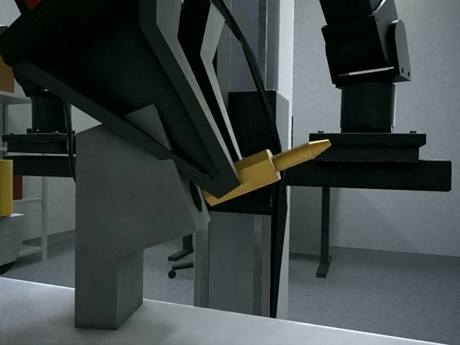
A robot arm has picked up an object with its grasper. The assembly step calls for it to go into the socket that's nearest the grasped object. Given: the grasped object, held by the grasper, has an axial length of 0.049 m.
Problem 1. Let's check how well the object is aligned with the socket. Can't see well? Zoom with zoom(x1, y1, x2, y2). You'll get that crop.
zoom(160, 110, 350, 300)
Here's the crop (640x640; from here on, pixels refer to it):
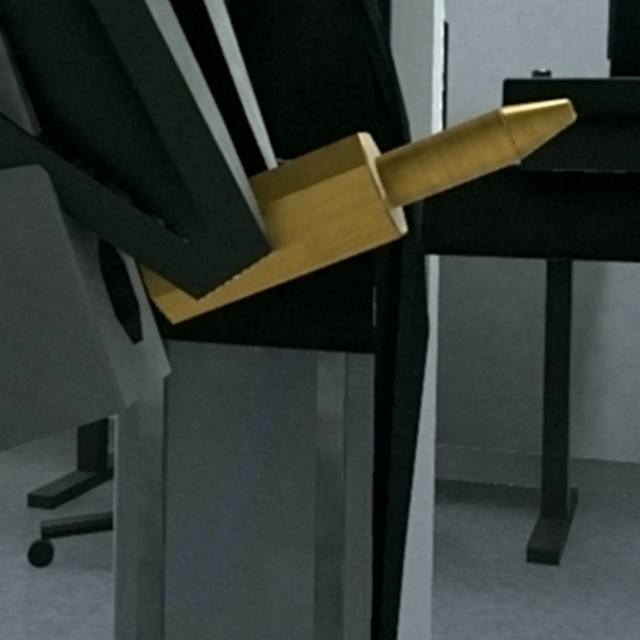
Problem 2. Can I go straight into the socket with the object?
Not yet. Tilt the object's tail end 3° down in the image and 8° away from the camera, pivoting on its leading end. Move the object 1.6 mm away from the camera. Then slide it straight in.
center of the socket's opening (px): (120, 288)
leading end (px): (158, 272)
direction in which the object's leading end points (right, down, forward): [-0.90, 0.36, 0.26]
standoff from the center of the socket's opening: 5.2 mm
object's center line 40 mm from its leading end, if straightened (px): (495, 158)
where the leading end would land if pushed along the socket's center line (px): (116, 286)
